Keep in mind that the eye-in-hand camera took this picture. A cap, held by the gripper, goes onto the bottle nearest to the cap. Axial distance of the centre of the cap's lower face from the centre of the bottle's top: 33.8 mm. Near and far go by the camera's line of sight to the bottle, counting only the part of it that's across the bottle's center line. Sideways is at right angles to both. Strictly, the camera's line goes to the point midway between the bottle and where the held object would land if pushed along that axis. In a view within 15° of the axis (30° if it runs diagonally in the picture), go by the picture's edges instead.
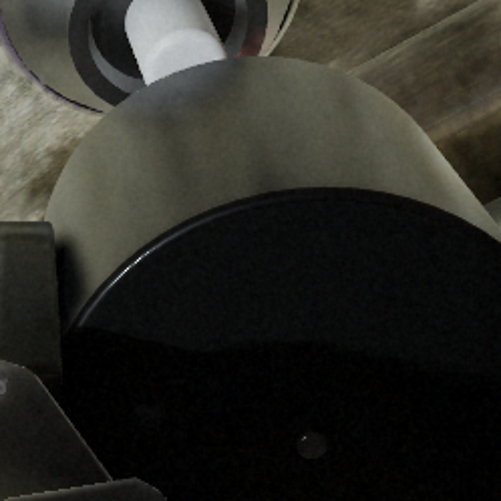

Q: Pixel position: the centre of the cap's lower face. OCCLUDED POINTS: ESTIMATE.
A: (248, 256)
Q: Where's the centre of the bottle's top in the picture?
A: (187, 71)
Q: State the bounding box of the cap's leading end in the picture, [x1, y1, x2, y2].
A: [40, 54, 460, 440]
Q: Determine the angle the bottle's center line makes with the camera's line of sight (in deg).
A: 30
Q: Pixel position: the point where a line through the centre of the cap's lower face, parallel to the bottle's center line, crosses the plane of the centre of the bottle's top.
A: (192, 123)
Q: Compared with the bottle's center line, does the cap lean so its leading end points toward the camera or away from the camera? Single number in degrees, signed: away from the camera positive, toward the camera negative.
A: +14
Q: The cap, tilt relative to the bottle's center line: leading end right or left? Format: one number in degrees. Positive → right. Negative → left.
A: +1
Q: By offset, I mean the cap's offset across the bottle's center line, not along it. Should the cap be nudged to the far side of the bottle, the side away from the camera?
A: No
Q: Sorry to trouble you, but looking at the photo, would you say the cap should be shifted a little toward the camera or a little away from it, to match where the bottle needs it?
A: toward
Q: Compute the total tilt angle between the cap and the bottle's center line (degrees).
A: 14
